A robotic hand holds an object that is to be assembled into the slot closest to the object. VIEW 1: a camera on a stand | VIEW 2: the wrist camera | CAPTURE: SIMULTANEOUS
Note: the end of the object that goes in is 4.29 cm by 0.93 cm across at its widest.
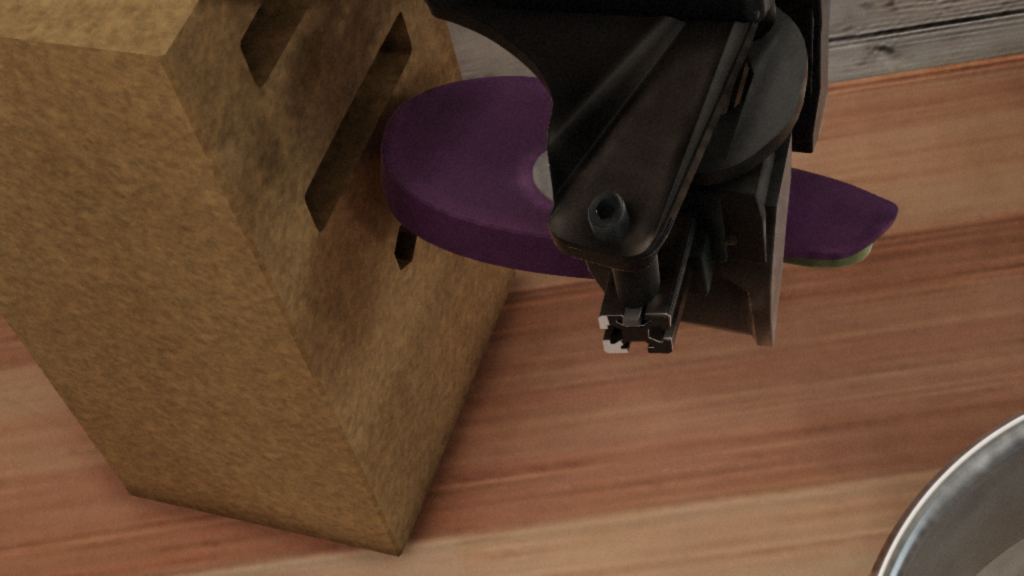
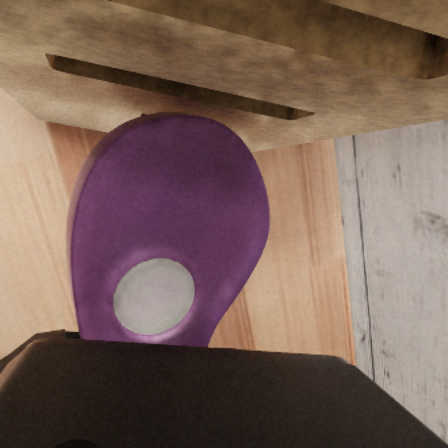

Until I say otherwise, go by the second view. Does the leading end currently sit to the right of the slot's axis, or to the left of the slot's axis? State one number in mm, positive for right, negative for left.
0.4
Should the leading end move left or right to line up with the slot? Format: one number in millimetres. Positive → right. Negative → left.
-0.4
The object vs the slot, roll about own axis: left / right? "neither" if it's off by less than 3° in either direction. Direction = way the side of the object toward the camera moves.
right
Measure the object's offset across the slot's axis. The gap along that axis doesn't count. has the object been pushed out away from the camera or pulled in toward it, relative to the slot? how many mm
pushed out away from the camera, 7.2 mm
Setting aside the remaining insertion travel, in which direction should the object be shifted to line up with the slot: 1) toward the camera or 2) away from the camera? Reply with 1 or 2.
1
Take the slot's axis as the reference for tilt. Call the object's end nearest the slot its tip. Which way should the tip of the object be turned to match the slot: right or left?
Right
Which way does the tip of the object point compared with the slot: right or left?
Left
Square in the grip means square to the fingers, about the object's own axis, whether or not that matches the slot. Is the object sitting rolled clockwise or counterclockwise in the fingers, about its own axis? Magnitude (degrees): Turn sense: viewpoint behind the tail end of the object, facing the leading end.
17° clockwise
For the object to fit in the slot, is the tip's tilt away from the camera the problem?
No
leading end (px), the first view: (385, 142)
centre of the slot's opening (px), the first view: (361, 119)
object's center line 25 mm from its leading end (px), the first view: (525, 167)
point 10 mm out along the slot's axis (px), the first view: (415, 126)
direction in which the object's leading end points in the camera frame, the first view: [-0.97, -0.19, 0.14]
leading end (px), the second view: (184, 112)
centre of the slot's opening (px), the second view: (185, 91)
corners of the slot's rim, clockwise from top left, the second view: (43, 51), (318, 113), (291, 121), (52, 69)
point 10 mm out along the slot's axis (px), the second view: (176, 153)
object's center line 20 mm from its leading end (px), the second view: (174, 217)
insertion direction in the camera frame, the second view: [0.16, -0.96, -0.23]
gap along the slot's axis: 2.1 mm
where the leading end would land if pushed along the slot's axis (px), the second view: (186, 100)
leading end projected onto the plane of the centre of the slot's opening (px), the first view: (374, 140)
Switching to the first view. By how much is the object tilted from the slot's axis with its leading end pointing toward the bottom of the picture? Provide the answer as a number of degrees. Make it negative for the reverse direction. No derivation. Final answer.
-3
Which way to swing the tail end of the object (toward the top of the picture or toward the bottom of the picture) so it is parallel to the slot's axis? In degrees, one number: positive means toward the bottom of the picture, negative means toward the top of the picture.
-3
